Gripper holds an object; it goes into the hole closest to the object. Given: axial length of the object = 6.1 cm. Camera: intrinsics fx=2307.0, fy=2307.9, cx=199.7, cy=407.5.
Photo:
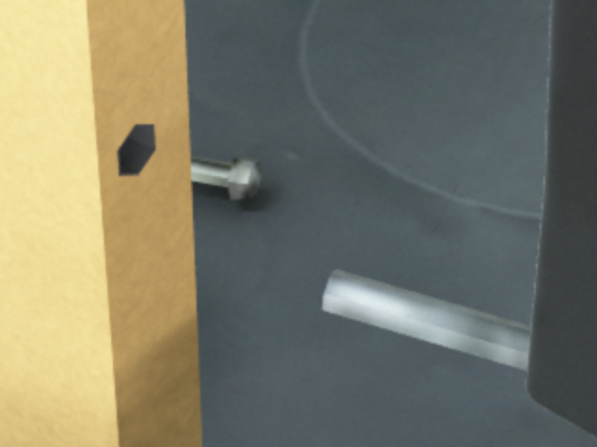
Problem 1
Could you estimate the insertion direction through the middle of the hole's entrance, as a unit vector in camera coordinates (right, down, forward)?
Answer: [-0.76, -0.42, 0.49]
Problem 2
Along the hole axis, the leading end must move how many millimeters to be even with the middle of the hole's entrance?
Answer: 33.6 mm
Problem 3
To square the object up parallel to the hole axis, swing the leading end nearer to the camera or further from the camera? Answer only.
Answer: further
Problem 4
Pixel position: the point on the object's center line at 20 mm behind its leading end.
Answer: (489, 336)
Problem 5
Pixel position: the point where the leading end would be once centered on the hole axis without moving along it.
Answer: (347, 252)
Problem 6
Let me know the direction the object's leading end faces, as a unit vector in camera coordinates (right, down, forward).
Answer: [-0.93, -0.29, 0.23]
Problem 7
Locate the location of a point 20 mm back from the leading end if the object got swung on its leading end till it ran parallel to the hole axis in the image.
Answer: (466, 357)
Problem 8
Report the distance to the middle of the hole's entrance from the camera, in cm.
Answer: 29.4 cm
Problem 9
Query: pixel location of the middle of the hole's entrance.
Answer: (136, 150)
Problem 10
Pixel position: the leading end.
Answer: (329, 289)
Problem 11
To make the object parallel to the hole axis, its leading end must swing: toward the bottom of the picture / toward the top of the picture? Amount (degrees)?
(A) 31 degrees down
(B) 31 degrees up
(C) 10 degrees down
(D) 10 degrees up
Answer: D
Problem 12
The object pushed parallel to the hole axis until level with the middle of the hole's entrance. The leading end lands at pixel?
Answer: (119, 185)
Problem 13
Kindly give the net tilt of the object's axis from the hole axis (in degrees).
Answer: 19 degrees
